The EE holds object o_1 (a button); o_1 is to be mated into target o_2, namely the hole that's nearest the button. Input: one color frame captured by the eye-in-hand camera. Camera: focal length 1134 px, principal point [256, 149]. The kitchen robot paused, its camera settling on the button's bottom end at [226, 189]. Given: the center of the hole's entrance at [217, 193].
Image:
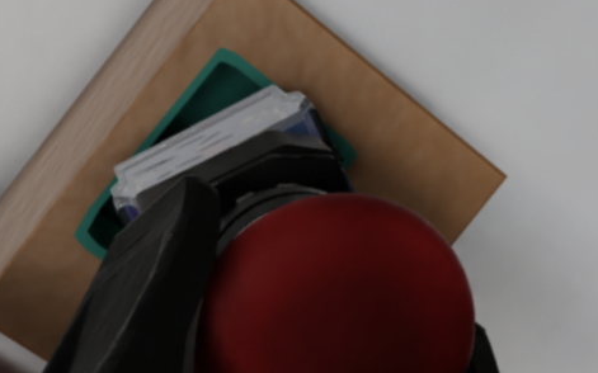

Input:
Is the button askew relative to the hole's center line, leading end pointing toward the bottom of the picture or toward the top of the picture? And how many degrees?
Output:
0°

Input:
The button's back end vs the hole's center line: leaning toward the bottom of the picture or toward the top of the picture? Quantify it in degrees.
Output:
0°

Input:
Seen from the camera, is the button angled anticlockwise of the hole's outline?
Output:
No

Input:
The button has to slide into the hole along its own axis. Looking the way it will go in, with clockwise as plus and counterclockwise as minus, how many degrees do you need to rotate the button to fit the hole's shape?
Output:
-25°

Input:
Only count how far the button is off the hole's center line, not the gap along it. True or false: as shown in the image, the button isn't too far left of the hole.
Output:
True

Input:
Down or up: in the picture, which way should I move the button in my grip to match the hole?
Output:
down

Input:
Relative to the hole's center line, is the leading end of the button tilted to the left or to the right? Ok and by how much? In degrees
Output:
0°

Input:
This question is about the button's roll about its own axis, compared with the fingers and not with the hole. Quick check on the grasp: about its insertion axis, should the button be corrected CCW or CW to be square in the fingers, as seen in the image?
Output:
CCW

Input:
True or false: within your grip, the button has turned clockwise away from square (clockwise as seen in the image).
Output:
True
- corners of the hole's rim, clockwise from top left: [220, 55], [348, 155], [214, 324], [81, 233]
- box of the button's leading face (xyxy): [112, 82, 334, 293]
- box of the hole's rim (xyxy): [81, 55, 348, 324]
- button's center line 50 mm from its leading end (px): [293, 284]
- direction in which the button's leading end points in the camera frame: [-0.22, -0.24, 0.95]
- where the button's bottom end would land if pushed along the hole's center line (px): [223, 185]
